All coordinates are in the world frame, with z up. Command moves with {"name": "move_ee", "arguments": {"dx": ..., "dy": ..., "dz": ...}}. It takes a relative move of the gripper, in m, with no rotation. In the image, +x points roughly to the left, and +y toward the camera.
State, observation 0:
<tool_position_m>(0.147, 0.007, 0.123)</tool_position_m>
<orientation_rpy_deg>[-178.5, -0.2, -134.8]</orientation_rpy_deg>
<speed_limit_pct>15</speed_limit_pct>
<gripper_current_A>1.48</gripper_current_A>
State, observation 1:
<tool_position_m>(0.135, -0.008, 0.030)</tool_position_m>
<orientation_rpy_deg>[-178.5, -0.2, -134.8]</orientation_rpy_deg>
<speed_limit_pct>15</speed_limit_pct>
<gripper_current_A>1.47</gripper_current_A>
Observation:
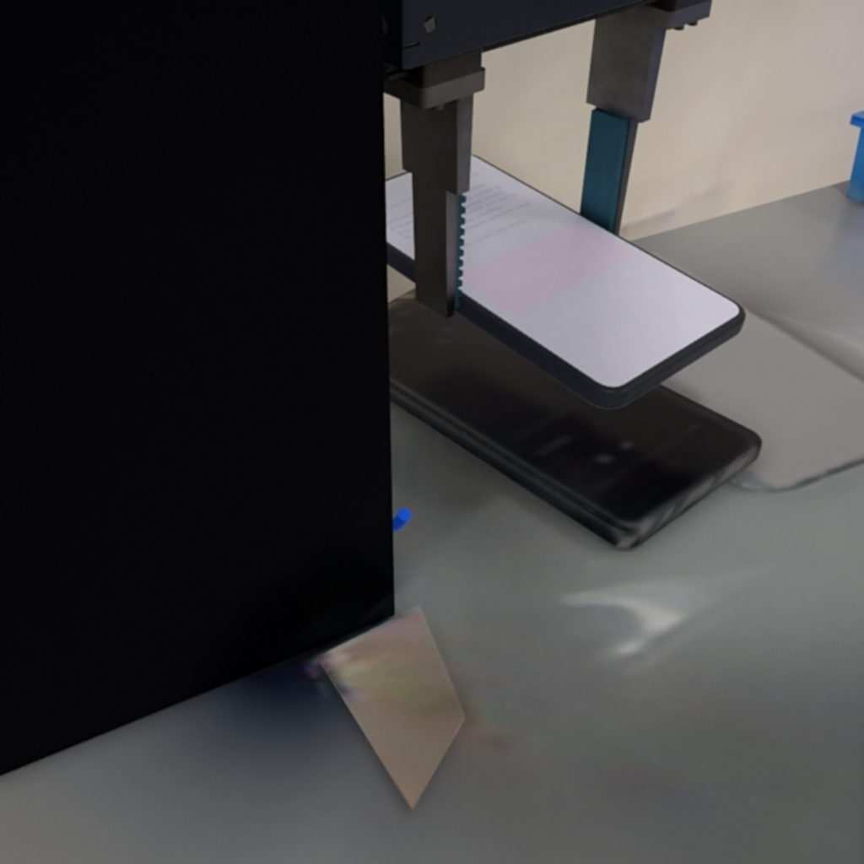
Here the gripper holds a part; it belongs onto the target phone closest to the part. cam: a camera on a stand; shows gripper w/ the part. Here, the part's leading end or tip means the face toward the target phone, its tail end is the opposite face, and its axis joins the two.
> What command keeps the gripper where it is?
{"name": "move_ee", "arguments": {"dx": 0.000, "dy": 0.000, "dz": 0.000}}
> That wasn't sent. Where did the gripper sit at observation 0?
(0.147, 0.007, 0.123)
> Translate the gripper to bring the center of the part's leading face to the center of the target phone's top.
{"name": "move_ee", "arguments": {"dx": -0.001, "dy": 0.010, "dz": -0.043}}
